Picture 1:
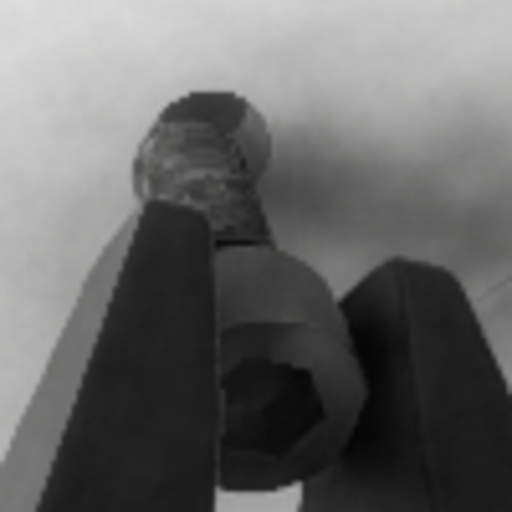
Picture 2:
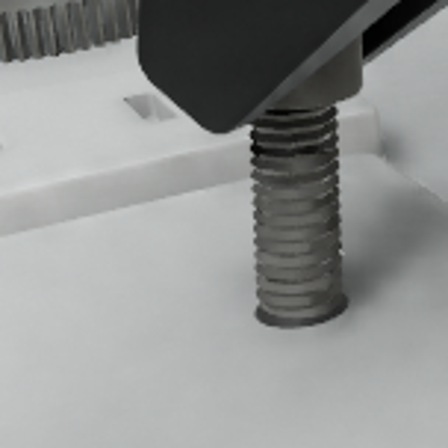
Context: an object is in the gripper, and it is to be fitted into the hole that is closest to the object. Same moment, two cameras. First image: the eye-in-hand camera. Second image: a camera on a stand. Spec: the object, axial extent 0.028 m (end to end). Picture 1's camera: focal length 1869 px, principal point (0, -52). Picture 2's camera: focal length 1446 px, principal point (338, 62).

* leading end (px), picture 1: (185, 164)
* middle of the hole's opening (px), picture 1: (209, 148)
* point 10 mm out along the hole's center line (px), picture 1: (230, 211)
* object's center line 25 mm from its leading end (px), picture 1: (251, 376)
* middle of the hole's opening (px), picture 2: (301, 306)
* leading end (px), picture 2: (299, 300)
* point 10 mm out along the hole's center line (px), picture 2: (288, 207)
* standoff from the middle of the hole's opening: 2 mm
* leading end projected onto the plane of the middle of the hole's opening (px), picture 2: (301, 314)
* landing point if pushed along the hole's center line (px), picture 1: (183, 155)
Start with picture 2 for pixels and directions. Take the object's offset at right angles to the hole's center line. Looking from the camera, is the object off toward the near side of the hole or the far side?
Near side
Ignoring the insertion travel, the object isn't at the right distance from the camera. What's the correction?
Move it farther from the camera.
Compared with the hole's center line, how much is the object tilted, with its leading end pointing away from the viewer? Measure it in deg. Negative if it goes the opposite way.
0
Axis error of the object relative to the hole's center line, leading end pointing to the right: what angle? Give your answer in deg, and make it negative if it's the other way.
-5
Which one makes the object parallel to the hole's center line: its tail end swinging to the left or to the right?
left
